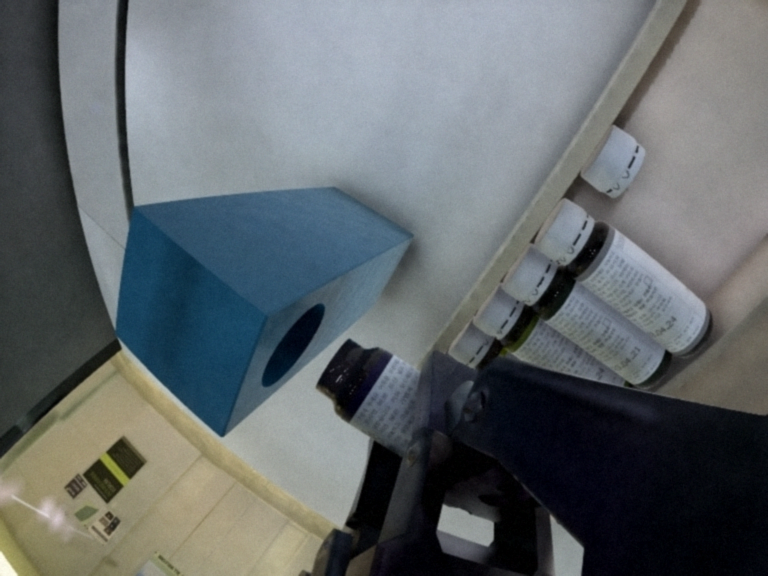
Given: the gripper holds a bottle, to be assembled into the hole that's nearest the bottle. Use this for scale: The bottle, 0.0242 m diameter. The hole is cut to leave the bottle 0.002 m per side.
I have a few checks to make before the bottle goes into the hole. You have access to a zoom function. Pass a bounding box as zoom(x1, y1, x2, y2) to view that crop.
zoom(210, 240, 430, 460)
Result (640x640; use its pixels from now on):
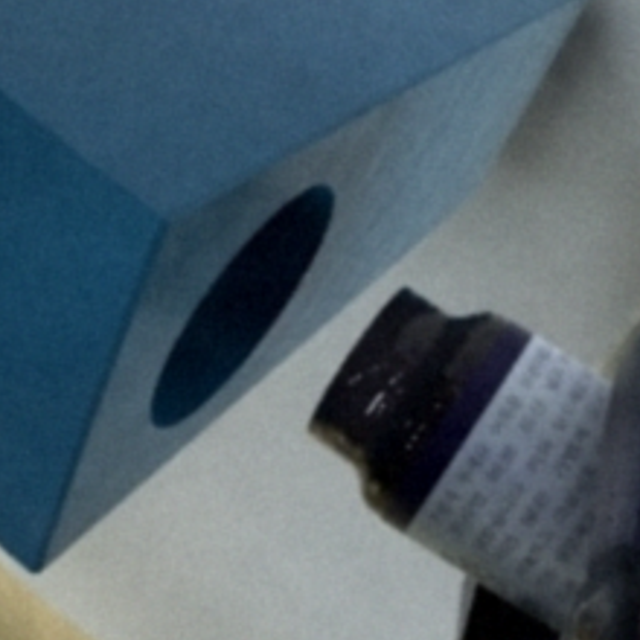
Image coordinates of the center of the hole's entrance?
(245, 308)
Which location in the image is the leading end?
(357, 361)
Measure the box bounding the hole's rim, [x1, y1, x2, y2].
[150, 184, 334, 428]
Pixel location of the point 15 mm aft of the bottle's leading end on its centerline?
(482, 442)
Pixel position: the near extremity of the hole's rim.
(211, 285)
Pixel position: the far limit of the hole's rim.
(272, 326)
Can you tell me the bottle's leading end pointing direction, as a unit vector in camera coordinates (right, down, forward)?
[-0.84, -0.53, 0.11]
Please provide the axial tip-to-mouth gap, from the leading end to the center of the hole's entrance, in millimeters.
10.2
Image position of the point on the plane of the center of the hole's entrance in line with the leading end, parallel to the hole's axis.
(277, 303)
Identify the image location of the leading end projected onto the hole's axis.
(332, 371)
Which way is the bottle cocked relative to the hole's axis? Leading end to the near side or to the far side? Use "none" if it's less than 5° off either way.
none
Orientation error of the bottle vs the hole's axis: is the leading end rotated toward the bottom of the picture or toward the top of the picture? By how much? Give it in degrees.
1.4° down
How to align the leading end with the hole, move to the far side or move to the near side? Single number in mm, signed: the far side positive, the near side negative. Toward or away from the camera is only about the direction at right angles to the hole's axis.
-10.0
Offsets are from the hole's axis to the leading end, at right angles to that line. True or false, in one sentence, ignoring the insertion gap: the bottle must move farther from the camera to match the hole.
False, it must not move farther from the camera.
